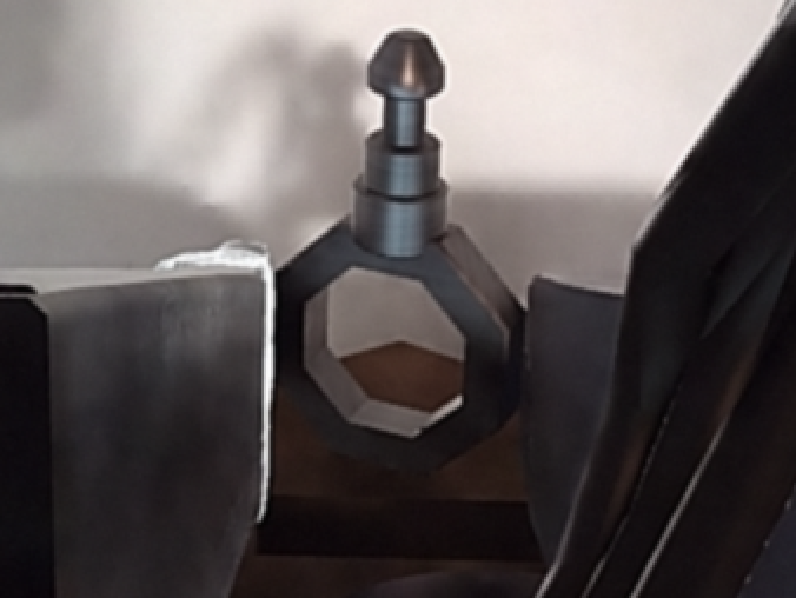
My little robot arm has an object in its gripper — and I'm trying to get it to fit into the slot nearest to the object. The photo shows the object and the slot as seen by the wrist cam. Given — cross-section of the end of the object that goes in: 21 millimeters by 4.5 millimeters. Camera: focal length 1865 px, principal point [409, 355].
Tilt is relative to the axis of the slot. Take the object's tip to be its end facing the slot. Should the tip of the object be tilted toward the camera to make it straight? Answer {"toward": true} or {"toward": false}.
{"toward": false}
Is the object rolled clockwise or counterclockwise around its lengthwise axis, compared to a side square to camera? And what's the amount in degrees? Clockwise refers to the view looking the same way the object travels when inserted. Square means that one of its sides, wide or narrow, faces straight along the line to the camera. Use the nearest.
clockwise, 22.3°
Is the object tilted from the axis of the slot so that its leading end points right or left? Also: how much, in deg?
0.0°
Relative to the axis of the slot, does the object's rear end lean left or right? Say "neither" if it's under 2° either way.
neither
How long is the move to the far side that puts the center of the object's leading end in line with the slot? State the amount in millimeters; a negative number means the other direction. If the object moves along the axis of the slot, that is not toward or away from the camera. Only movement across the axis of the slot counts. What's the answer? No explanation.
-7.2
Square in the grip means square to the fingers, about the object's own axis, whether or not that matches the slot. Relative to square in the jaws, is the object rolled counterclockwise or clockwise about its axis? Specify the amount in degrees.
clockwise, 24.6°
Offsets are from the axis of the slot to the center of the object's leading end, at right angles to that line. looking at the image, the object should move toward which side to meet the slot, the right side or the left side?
the right side
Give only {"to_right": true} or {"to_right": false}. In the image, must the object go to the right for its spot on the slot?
{"to_right": true}
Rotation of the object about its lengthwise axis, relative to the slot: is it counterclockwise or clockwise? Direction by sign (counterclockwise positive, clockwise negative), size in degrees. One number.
-24.0
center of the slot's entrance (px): [403, 527]
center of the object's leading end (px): [388, 454]
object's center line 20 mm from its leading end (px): [398, 235]
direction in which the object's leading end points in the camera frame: [-0.05, 0.89, 0.45]
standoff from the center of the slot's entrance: 2.1 mm
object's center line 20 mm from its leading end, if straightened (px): [398, 247]
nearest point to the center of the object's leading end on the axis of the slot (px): [404, 507]
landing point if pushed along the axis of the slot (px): [387, 474]
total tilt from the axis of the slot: 6.1°
